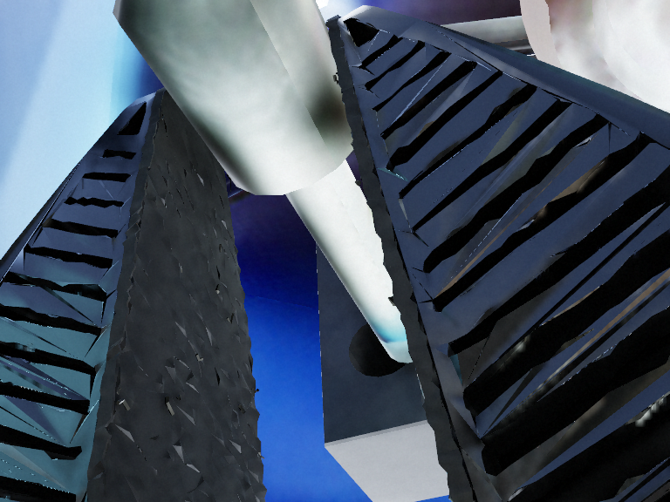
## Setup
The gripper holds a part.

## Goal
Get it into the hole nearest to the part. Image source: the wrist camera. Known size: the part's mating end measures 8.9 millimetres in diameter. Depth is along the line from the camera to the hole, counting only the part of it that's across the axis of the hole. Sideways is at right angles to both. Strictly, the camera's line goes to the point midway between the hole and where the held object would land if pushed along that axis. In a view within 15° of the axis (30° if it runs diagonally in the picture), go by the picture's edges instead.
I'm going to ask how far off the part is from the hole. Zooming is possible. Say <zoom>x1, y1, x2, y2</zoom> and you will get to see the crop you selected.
<zoom>320, 170, 540, 390</zoom>
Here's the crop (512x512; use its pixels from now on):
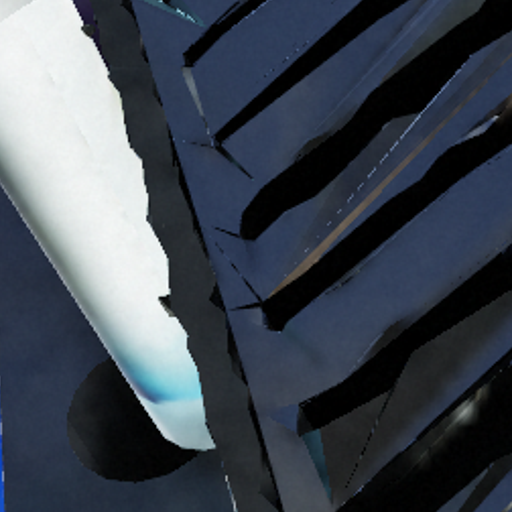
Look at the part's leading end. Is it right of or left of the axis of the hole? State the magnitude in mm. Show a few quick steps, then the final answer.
Leading end at (206, 397), hole at (143, 410)
Gap along the axis ≈ 2.7 mm
Pushed straight in, it lands at (215, 416)
Its miss has a component of 60.5 px right
Scale that way ≈ 12.53 px/mm
Offset = 60.5 / 12.53 = 4.8 mm
=> right, 4.8 mm
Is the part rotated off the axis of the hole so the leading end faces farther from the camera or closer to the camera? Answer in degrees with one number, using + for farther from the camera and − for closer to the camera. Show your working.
Leading end at (206, 397)
30 mm back along its center line: (79, 175)
If it were straight, that would be at (74, 146)
The difference has a component of 26.8 px closer to the camera
At about 10.86 px/mm, that's 26.8 / 10.86 = 2.5 mm
Its tail end leans asin(2.5 / 30) = 5° that way, so its leading end points farther from the camera
=> 5
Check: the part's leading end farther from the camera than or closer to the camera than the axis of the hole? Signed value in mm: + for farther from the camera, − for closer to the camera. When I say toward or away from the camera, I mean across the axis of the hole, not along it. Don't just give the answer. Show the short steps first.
Leading end at (206, 397), hole at (143, 410)
Gap along the axis ≈ 2.7 mm
Pushed straight in, it lands at (215, 416)
Its miss has a component of 40.3 px closer to the camera
Scale that way ≈ 10.24 px/mm
Offset = 40.3 / 10.24 = 3.9 mm
=> -3.9
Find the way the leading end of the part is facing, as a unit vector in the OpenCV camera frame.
[0.35, 0.57, 0.74]
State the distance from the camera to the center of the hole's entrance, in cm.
12.2 cm
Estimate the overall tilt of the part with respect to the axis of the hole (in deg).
5°
